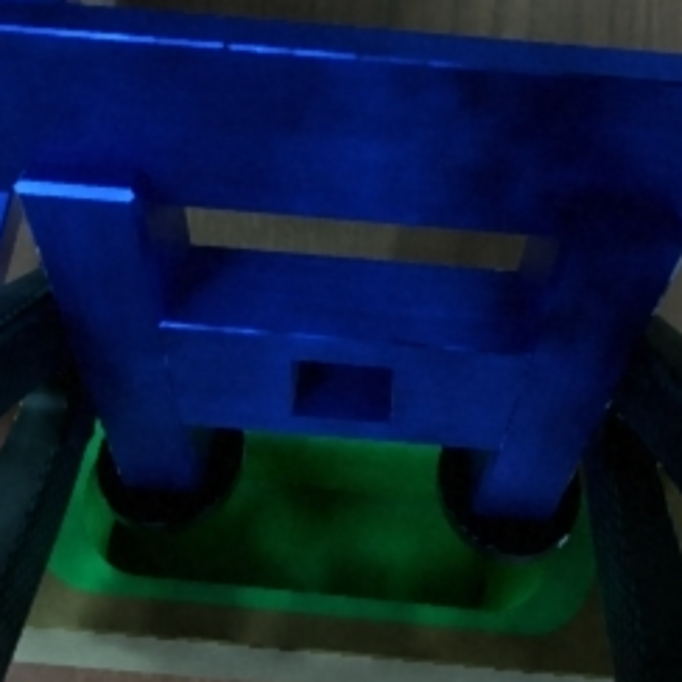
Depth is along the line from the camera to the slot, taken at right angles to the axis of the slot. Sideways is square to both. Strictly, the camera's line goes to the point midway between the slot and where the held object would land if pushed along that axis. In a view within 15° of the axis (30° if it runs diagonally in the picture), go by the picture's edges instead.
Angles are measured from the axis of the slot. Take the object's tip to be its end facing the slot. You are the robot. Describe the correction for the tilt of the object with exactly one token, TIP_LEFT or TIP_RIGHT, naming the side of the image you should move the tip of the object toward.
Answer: TIP_LEFT

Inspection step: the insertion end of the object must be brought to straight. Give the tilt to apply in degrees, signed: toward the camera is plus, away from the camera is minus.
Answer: -5°

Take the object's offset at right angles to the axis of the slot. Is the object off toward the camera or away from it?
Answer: away

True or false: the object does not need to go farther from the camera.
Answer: True

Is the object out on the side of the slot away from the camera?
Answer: Yes
